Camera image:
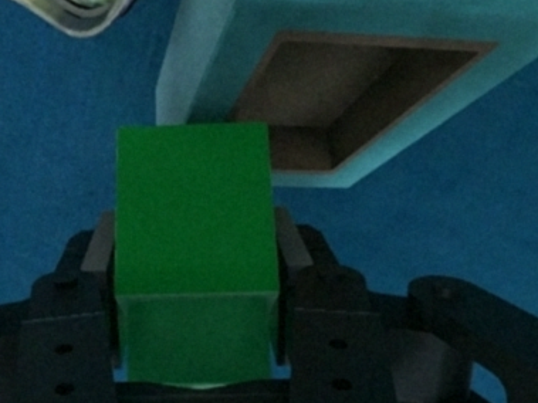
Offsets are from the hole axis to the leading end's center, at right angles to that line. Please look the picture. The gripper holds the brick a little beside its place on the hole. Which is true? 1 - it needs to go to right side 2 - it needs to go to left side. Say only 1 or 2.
1

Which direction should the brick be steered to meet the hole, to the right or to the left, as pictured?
It should be steered to the right.

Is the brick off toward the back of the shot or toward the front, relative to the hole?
Toward the back

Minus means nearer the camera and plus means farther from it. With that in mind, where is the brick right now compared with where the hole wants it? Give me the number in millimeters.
+21 mm

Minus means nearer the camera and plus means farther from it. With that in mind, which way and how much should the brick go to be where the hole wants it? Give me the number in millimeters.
-21 mm

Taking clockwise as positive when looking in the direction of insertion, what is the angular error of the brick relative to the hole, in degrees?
-10°

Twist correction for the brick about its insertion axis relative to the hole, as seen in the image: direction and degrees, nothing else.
clockwise 10°

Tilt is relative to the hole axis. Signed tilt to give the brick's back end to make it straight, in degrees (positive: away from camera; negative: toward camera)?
+6°

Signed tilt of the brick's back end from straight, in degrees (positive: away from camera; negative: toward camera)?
-6°

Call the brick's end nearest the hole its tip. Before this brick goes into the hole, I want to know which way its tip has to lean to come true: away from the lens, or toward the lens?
Toward the lens
